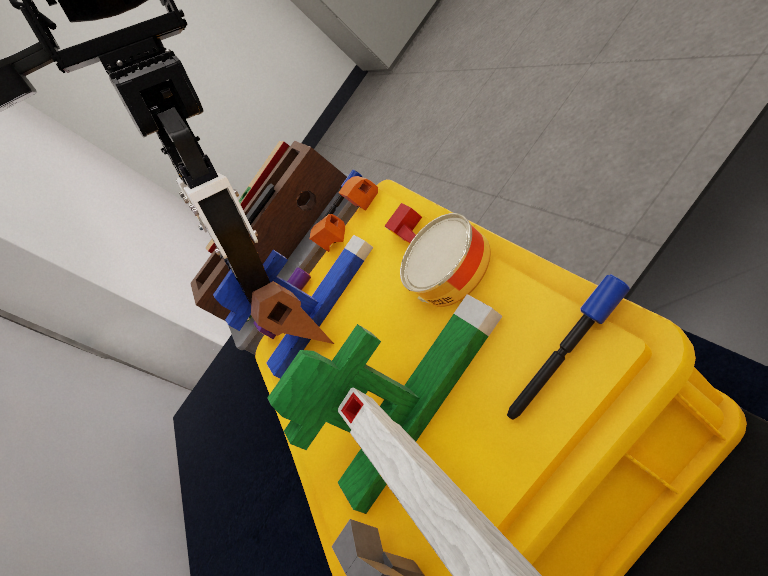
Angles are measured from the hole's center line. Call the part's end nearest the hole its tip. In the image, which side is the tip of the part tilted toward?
Right
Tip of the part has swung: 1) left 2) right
2
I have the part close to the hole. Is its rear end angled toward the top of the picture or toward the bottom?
Top
